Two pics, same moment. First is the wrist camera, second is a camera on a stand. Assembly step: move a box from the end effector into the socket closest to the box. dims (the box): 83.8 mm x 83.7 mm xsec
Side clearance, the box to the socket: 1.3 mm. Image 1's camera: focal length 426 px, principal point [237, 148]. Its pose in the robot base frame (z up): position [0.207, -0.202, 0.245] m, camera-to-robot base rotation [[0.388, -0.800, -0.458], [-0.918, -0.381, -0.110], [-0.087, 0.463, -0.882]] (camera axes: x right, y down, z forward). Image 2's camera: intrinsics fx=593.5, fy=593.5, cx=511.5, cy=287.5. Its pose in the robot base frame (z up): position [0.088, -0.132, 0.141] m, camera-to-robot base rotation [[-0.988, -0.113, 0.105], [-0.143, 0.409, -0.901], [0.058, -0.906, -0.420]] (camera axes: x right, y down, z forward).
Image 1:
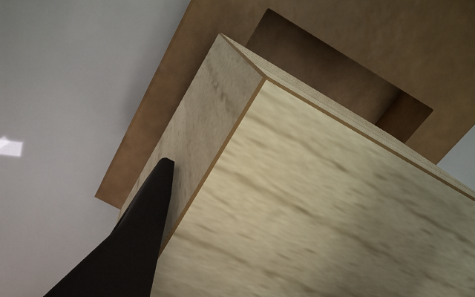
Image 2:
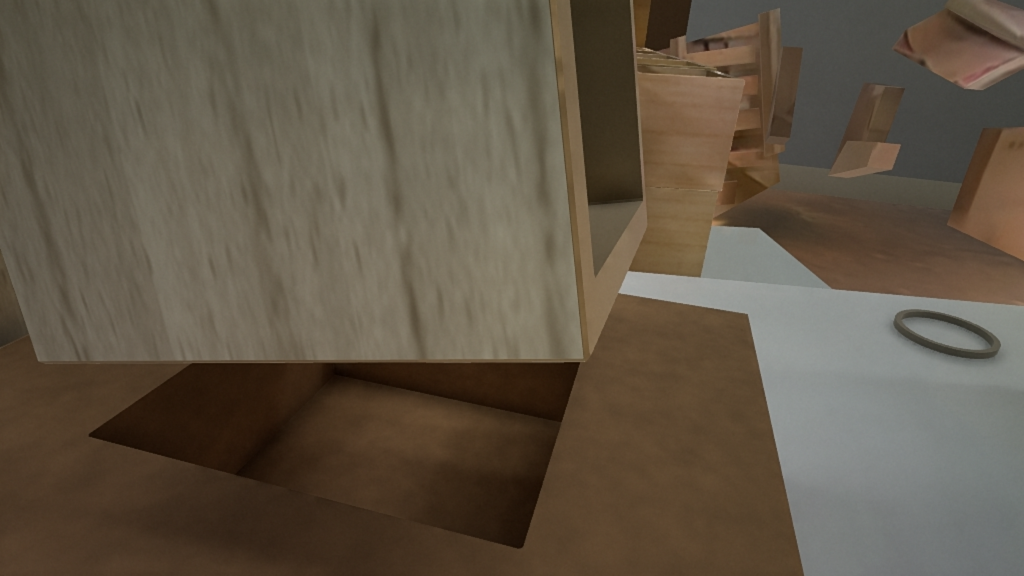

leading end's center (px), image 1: [256, 173]
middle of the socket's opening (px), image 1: [298, 137]
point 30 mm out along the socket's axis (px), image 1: [301, 169]
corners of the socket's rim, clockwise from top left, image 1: [267, 7], [434, 109], [321, 237], [177, 162]
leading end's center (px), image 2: [410, 281]
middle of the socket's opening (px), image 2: [392, 363]
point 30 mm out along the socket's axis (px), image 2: [388, 247]
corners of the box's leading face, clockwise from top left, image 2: [36, 365], [342, 249], [647, 227], [589, 364]
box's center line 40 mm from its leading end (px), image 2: [374, 62]
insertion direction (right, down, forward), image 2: [-0.06, 0.91, 0.42]
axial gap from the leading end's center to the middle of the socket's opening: 30 mm
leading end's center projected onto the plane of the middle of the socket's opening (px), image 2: [412, 408]
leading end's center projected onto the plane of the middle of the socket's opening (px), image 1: [259, 141]
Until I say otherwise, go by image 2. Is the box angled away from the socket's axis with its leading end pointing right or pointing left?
right
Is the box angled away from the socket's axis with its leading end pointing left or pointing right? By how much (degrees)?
right, 8 degrees
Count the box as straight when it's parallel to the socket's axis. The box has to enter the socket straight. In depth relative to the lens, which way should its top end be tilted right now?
Toward the lens
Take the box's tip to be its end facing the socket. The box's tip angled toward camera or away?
toward
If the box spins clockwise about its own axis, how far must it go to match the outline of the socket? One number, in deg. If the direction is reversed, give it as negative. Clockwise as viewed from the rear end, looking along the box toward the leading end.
-1
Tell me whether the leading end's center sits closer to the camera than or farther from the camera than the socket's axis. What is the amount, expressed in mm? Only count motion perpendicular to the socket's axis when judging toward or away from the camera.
closer, 18 mm
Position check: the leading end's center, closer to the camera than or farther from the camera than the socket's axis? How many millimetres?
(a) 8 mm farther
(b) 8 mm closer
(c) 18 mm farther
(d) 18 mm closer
d
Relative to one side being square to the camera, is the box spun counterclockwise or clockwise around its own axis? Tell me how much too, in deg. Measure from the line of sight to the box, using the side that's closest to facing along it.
clockwise, 28 degrees
